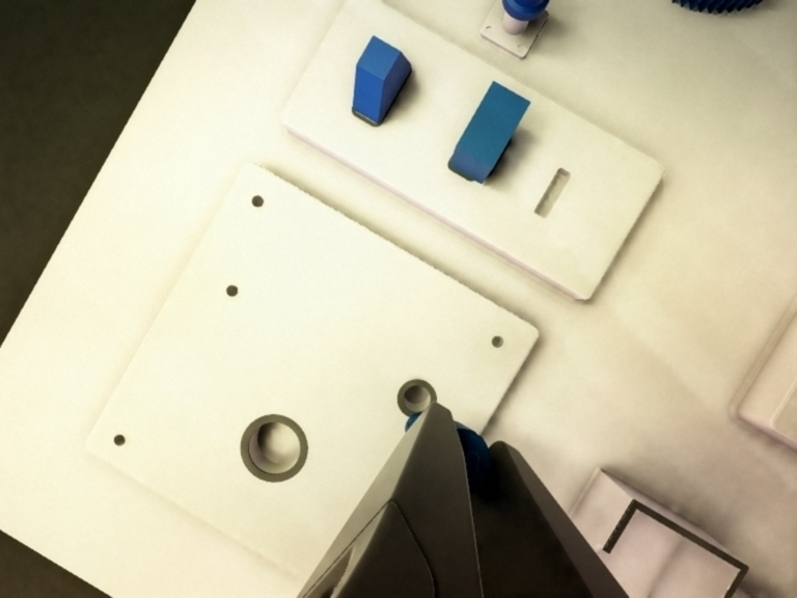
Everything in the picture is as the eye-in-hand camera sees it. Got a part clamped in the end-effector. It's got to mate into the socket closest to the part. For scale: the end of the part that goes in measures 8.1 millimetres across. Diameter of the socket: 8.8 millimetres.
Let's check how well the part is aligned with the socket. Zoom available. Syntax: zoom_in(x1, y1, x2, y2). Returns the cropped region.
zoom_in(350, 370, 460, 480)
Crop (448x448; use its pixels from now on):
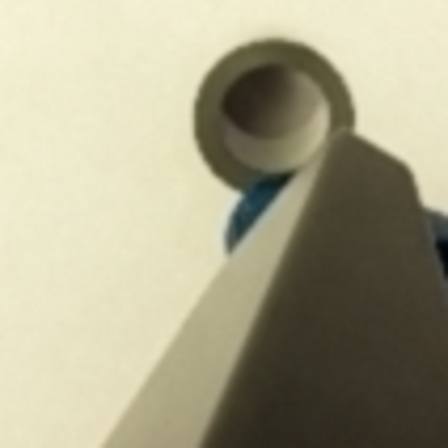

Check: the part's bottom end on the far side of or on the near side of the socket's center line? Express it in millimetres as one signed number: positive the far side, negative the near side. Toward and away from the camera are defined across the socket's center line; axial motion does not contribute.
+0.3

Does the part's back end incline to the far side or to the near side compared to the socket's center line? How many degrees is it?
Hard to tell from this view: probably between 12° to the near side and 24° to the far side. A closer look or another angle would help.

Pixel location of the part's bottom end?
(285, 237)

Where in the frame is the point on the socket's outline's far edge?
(279, 175)

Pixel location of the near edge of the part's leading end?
(276, 171)

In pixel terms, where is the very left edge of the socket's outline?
(218, 125)

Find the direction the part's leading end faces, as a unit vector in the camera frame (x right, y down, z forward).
[-0.20, 0.10, 0.97]

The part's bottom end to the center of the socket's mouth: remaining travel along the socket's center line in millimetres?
26.2 mm

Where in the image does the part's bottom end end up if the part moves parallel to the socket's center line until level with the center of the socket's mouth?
(273, 123)
